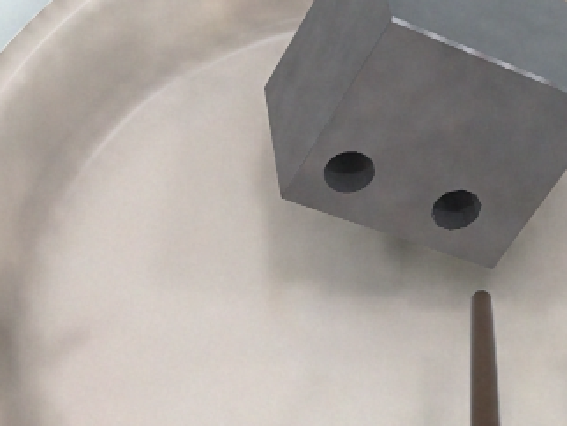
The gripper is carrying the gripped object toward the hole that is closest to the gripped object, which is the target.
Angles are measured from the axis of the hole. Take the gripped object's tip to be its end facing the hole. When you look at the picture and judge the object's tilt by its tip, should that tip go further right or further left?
The tip should go further left.
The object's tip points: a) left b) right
b
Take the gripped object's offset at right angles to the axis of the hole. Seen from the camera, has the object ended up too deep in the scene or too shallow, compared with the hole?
Too deep
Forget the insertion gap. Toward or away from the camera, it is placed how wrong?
Too far away from the camera
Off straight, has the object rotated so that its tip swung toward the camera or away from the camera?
Away from the camera
